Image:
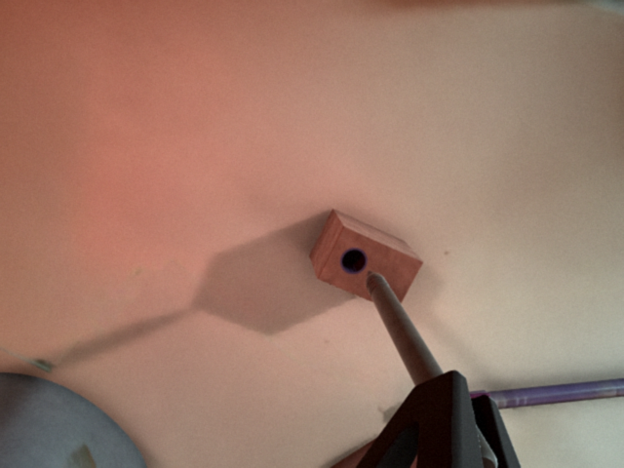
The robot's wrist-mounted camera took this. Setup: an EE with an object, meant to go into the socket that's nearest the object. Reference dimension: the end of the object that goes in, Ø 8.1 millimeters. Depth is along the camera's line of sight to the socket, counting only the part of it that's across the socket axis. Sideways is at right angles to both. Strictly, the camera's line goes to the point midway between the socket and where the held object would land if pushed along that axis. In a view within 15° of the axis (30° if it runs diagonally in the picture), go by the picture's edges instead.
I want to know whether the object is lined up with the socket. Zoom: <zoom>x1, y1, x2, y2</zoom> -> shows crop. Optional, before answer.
<zoom>310, 230, 410, 330</zoom>
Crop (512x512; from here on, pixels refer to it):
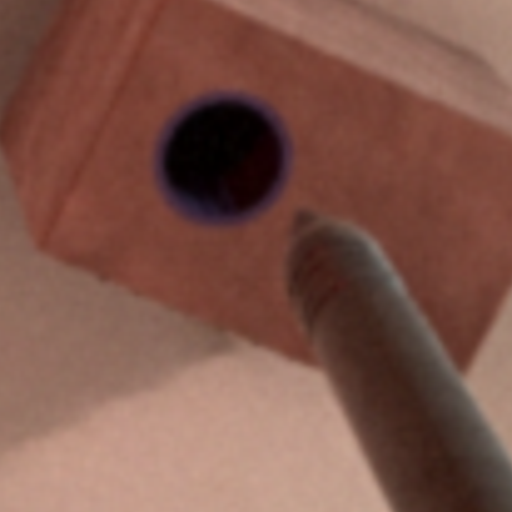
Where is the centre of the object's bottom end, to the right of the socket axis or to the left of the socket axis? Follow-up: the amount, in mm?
3.3 mm right
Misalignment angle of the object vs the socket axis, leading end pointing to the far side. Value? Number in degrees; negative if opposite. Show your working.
If it were straight, the object would be seen about 23° from end-on
It's seen about 19° from end-on
Its tail end leans 23 - 19 = 4° to the near side, so its leading end points to the far side
Final answer: 4
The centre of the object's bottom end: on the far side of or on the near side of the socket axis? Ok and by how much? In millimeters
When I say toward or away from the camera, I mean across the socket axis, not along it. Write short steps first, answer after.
Leading end at (299, 212), socket at (223, 159)
Gap along the axis ≈ 7.6 mm
Pushed straight in, it lands at (281, 182)
Its miss has a component of 49.1 px to the far side
Scale that way ≈ 11.0 px/mm
Offset = 49.1 / 11.0 = 4.5 mm
Final answer: 4.5 mm to the far side
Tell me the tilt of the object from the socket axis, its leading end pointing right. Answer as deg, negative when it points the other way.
1
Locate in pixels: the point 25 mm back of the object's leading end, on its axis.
(352, 307)
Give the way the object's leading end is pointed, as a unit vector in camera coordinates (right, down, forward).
[-0.06, -0.22, 0.97]
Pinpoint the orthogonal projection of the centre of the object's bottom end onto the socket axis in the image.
(239, 188)
